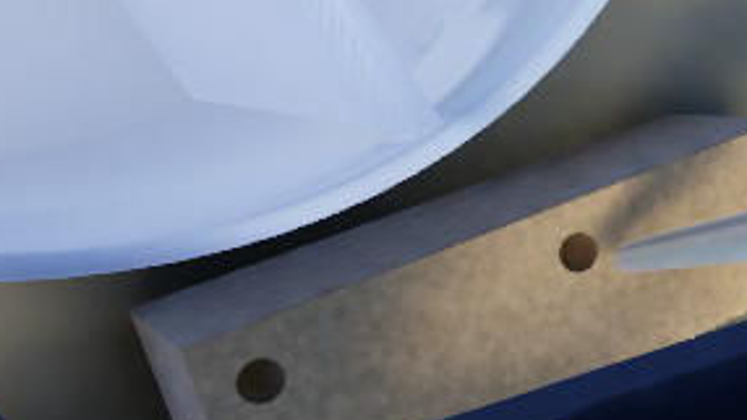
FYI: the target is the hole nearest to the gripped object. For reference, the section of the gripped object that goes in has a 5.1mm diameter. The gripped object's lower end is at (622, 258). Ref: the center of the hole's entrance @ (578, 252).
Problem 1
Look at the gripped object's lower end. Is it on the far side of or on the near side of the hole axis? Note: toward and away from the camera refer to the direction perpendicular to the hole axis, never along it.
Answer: Near side

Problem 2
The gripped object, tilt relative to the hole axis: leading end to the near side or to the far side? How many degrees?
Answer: 4° to the far side
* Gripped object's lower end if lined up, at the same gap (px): (639, 266)
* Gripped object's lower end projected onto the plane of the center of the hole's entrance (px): (563, 245)
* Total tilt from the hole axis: 10°
